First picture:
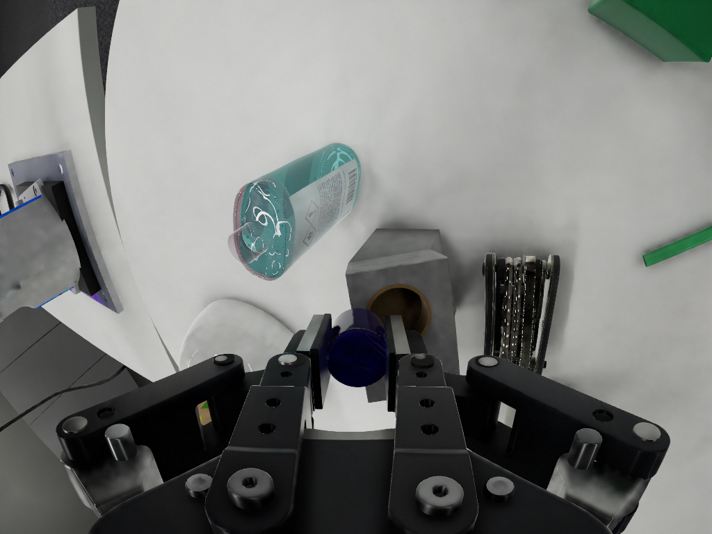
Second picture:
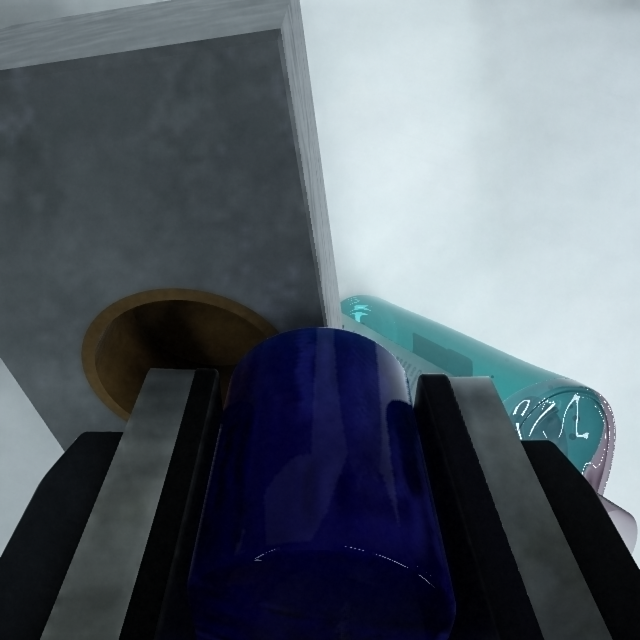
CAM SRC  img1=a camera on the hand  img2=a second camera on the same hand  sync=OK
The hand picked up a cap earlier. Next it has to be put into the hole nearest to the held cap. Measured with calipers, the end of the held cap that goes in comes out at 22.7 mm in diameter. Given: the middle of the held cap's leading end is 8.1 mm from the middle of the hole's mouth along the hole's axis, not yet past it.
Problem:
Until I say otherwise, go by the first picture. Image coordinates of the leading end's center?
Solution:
(357, 332)

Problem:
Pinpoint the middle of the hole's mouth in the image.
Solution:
(398, 316)

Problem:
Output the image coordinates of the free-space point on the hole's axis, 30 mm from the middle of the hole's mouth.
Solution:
(406, 339)

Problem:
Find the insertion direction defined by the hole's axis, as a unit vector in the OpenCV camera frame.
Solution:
[0.01, -0.13, 0.99]

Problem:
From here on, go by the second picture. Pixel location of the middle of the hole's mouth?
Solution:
(191, 375)

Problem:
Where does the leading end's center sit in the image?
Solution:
(319, 398)

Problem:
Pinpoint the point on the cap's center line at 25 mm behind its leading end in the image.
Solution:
(316, 606)

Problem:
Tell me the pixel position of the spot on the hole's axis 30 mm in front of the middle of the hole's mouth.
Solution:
(130, 597)

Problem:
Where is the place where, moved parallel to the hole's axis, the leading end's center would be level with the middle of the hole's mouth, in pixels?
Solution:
(319, 354)

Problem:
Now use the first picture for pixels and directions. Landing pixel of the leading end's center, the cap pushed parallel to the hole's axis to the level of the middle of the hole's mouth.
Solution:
(358, 327)

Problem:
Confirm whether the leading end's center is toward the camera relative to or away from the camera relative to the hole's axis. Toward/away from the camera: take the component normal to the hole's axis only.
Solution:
Away

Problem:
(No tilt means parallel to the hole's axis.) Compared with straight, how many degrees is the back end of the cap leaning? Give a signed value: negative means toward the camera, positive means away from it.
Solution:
+3°

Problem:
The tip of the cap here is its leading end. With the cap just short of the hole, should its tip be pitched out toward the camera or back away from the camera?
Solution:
Back away from the camera

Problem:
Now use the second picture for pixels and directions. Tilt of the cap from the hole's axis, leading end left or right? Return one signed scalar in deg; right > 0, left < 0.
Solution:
1
